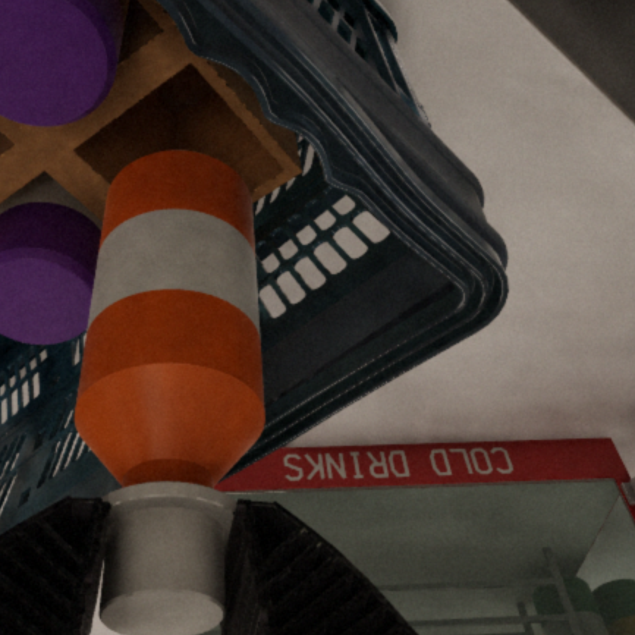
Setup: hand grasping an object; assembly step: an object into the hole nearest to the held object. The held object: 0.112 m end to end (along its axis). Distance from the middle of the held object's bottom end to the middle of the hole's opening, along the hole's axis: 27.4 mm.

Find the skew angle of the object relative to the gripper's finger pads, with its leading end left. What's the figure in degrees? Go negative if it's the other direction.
0
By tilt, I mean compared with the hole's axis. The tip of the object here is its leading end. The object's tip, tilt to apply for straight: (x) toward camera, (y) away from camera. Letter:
y
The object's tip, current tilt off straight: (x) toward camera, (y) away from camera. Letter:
x
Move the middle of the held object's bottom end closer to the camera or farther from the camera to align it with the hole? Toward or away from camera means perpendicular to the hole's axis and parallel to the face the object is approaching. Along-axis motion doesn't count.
farther
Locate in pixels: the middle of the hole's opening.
[181, 160]
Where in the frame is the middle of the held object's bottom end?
[180, 202]
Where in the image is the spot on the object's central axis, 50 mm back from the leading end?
[174, 342]
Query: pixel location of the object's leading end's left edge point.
[110, 198]
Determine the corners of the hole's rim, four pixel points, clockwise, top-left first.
[72, 149], [191, 61], [285, 170], [172, 243]
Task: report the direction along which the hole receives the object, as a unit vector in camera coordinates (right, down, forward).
[-0.06, -0.63, 0.77]
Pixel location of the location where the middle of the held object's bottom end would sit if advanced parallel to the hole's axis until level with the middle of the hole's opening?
[182, 150]
